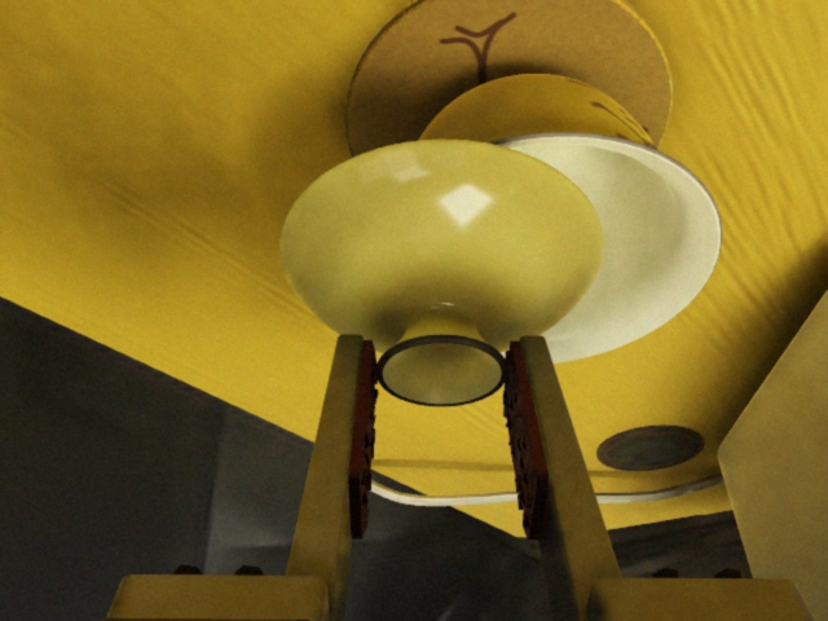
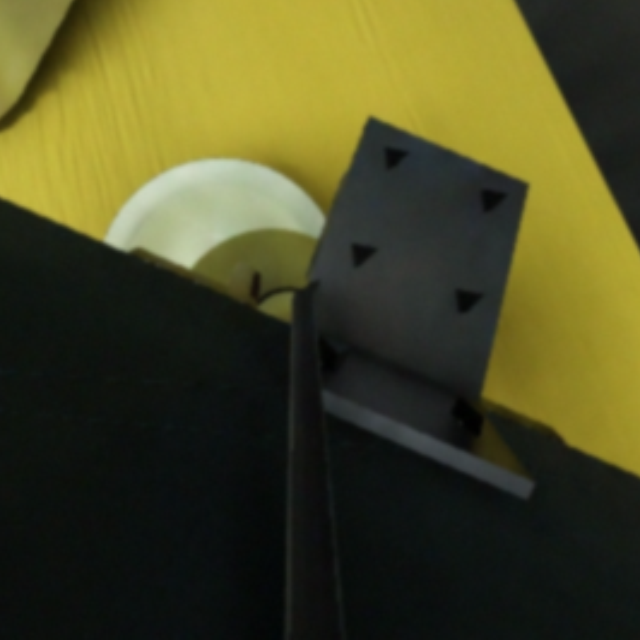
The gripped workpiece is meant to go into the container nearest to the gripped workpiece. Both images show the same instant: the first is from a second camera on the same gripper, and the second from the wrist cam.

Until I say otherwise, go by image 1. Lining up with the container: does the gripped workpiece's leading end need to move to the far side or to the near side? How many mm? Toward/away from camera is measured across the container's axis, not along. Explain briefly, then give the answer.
Leading end at (440, 261), container at (535, 273)
Gap along the axis ≈ 7.3 mm
Pushed straight in, it lands at (440, 238)
Its miss has a component of 42.2 px to the near side
Scale that way ≈ 2.61 px/mm
Offset = 42.2 / 2.61 = 16.2 mm
Answer: Far side, 16.2 mm
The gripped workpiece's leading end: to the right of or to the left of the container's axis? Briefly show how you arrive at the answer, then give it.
Leading end at (440, 261), container at (535, 273)
Gap along the axis ≈ 7.3 mm
Pushed straight in, it lands at (440, 238)
Its miss has a component of 92.5 px left
Scale that way ≈ 4.04 px/mm
Offset = 92.5 / 4.04 = 22.9 mm
Answer: Left
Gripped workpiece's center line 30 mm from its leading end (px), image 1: (441, 371)
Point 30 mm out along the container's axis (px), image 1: (547, 374)
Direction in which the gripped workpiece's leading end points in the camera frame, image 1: [0.01, -0.81, 0.59]
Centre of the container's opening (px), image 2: (222, 275)
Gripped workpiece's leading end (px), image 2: (275, 336)
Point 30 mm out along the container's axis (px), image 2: (227, 264)
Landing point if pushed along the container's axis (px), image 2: (272, 336)
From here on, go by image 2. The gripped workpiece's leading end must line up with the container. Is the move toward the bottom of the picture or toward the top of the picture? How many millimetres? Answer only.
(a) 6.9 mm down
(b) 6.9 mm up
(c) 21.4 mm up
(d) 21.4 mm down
c
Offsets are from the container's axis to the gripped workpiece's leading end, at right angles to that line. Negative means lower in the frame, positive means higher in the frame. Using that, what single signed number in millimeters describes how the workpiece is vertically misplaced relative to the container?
-21.4 mm
